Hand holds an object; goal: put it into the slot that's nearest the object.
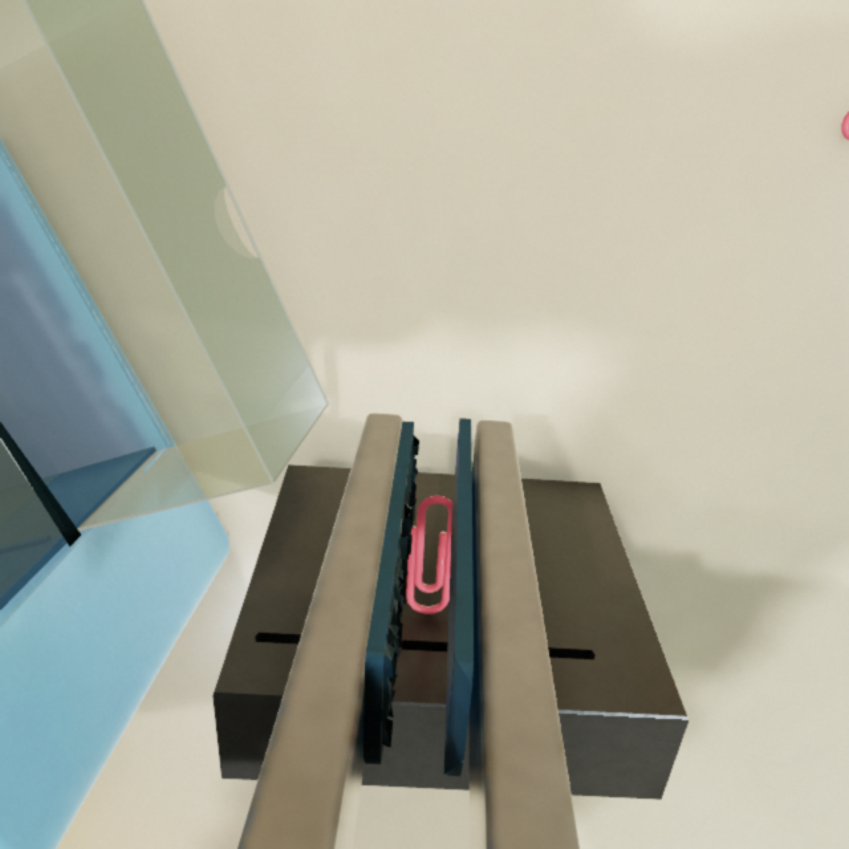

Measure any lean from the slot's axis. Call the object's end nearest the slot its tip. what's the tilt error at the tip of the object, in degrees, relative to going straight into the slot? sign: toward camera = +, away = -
-4°
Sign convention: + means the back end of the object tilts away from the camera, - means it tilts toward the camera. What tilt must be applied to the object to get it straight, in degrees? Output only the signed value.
+4
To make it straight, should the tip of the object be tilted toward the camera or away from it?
The tip should be tilted 4° toward the camera.
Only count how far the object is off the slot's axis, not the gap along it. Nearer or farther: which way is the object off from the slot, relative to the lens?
Farther
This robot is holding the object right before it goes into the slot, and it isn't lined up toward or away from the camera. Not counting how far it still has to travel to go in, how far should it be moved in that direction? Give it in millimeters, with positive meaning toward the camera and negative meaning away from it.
+8.1 mm
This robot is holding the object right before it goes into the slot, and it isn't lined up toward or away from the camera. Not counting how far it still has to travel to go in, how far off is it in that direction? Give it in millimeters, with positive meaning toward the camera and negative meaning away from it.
-8.1 mm
